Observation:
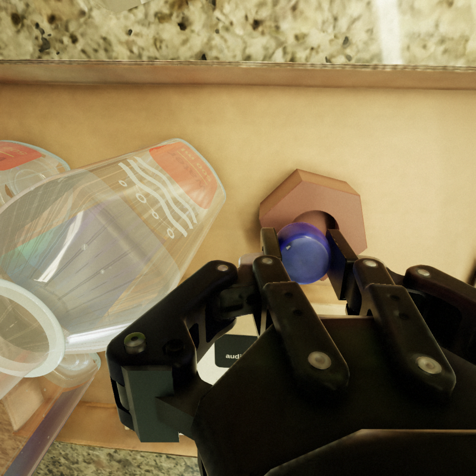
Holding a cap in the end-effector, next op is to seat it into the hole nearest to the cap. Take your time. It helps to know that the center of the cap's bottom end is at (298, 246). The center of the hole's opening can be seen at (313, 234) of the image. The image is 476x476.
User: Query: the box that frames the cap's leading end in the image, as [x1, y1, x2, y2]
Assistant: [272, 221, 325, 269]

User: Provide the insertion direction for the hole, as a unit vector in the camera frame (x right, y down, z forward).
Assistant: [0.09, -0.40, 0.91]

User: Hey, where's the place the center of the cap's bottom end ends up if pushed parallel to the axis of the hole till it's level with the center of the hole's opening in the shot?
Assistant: (295, 232)

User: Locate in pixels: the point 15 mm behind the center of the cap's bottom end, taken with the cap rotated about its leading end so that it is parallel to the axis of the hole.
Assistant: (301, 258)

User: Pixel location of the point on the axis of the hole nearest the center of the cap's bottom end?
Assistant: (318, 248)

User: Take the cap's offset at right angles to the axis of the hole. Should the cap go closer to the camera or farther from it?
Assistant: Farther

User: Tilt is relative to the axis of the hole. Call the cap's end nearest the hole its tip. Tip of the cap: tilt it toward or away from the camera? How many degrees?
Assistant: Toward, 5°
